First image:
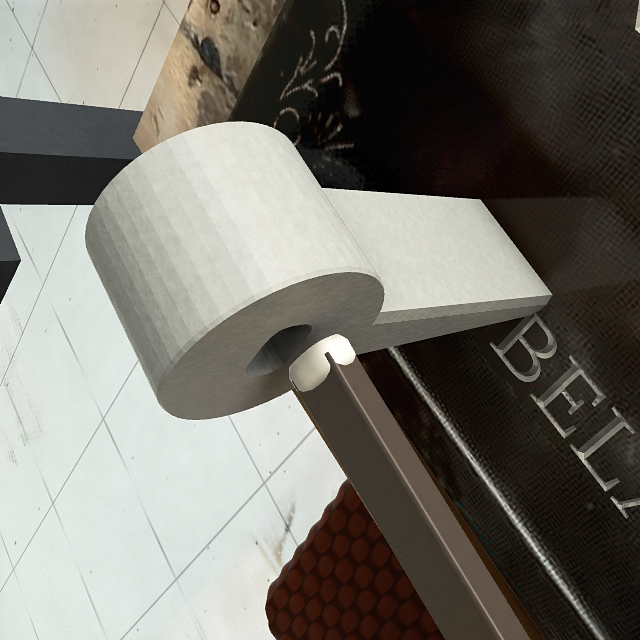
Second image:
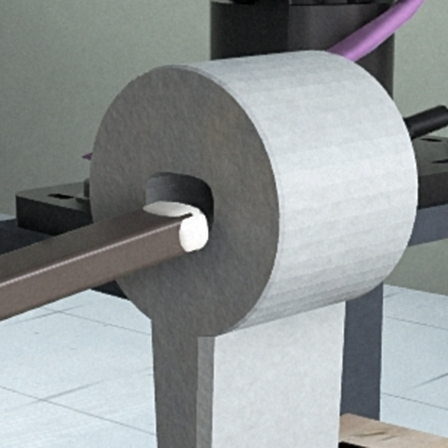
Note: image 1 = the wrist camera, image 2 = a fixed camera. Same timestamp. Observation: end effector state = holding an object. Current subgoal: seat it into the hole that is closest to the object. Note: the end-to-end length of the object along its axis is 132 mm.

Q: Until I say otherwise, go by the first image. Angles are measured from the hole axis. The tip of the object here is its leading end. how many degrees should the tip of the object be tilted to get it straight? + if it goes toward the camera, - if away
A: -11°
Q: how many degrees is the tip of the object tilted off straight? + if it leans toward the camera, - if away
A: +11°
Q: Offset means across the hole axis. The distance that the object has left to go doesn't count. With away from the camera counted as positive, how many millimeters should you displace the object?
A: 2.3 mm
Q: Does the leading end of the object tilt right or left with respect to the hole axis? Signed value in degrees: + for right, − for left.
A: -1
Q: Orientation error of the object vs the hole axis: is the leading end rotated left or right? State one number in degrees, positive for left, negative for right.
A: 1
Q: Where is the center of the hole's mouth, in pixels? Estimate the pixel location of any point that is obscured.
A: x=277, y=351
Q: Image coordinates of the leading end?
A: x=311, y=349
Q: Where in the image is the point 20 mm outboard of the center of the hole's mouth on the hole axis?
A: x=353, y=487
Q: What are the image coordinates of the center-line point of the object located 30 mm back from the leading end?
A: x=442, y=565
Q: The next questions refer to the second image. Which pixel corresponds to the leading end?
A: x=187, y=222
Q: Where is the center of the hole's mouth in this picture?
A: x=179, y=204
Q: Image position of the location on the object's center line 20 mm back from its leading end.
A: x=44, y=272
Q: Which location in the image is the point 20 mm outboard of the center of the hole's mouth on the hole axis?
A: x=49, y=228
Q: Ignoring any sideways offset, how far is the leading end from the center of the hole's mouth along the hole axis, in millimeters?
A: 2.9 mm
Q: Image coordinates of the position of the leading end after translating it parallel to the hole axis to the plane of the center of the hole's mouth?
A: x=205, y=218
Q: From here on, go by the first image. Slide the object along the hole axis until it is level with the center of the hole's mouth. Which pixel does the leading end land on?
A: x=300, y=330
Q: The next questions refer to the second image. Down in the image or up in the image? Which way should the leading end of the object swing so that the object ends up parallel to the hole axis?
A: down
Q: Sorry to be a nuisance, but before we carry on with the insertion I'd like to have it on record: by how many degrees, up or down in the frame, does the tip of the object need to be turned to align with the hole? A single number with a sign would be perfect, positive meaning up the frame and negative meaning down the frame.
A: -7°
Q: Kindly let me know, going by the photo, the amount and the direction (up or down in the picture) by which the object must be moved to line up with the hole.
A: Up, 2.2 mm
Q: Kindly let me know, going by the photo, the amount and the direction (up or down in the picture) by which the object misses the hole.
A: Down, 2.2 mm
